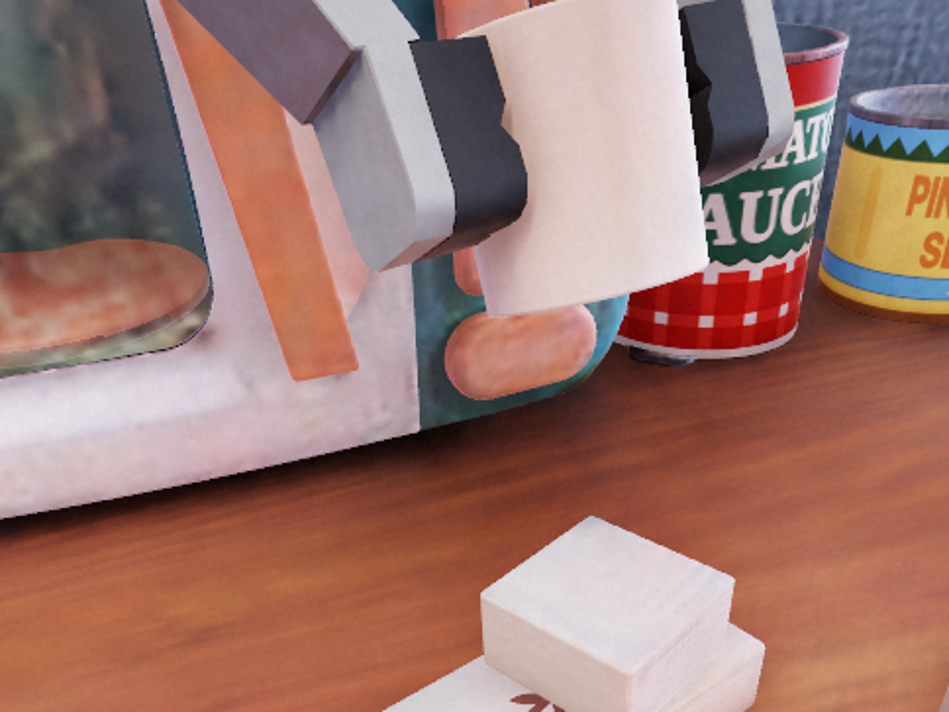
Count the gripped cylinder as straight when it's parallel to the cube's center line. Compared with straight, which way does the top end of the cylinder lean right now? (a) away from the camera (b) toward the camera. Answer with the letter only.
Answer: a

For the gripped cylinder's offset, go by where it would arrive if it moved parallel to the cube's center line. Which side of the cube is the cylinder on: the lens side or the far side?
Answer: the far side

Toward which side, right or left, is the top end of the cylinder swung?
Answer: left

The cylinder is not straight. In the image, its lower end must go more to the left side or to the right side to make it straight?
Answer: left

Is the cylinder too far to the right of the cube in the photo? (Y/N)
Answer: N

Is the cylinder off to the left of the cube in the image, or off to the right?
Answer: It's off to the left.

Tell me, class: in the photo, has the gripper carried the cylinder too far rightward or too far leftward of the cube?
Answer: It has carried it too far leftward.
